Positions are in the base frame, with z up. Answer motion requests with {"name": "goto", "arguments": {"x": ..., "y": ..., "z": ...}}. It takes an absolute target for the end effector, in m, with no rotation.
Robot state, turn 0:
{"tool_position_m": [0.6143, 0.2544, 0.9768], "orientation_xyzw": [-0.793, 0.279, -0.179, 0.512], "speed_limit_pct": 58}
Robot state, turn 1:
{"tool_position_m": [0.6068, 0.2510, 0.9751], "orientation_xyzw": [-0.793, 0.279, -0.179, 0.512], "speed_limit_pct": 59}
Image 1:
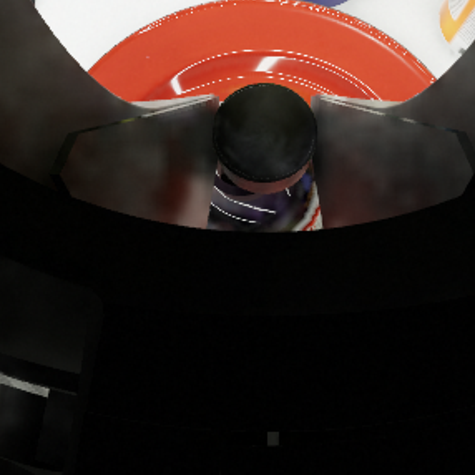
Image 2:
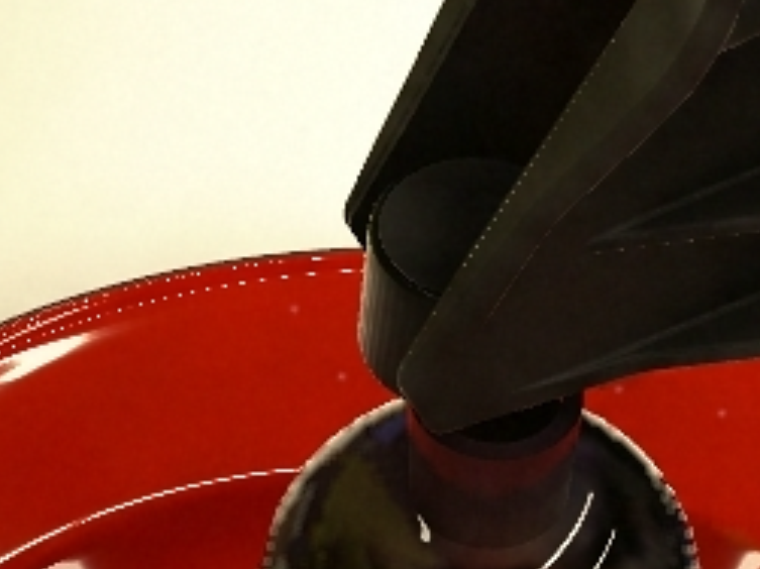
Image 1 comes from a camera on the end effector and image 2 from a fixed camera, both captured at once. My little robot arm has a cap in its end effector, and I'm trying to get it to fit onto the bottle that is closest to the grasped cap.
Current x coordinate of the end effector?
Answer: 0.6068
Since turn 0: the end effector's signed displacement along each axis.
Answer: [-0.0075, -0.0034, -0.0017]
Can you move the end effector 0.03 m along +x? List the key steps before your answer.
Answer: Now at [0.6068, 0.2510, 0.9751]
Move by [0.0300, 0.0000, 0.0000]
x: 0.6068 + 0.0300 = 0.6368
y: 0.2510 + 0.0000 = 0.2510
z: 0.9751 + 0.0000 = 0.9751
Answer: {"name": "goto", "arguments": {"x": 0.6368, "y": 0.2510, "z": 0.9751}}
